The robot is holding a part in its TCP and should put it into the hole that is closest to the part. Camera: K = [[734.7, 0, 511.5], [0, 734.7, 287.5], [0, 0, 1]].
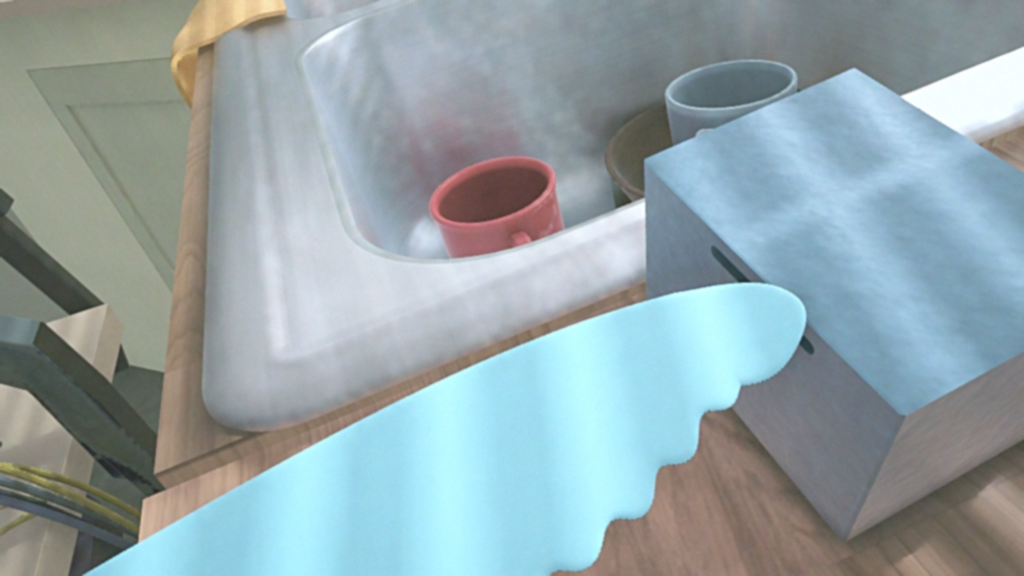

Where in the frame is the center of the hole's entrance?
(758, 296)
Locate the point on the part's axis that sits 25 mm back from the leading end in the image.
(668, 366)
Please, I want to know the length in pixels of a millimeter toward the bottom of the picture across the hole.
5.4
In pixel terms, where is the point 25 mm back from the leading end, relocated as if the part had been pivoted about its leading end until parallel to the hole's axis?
(666, 363)
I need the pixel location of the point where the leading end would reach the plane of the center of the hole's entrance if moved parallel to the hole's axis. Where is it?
(814, 290)
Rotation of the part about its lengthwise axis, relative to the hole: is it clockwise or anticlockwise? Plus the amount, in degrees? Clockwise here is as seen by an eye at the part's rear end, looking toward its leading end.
6° clockwise
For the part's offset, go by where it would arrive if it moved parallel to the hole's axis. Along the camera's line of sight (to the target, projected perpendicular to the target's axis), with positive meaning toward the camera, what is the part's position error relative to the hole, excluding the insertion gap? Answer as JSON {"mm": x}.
{"mm": 18}
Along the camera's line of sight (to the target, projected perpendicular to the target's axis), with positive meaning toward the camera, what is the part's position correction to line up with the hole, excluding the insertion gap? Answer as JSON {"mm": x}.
{"mm": -18}
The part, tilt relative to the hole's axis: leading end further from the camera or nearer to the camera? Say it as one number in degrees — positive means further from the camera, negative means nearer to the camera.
+1
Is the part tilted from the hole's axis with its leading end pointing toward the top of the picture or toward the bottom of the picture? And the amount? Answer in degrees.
1° up
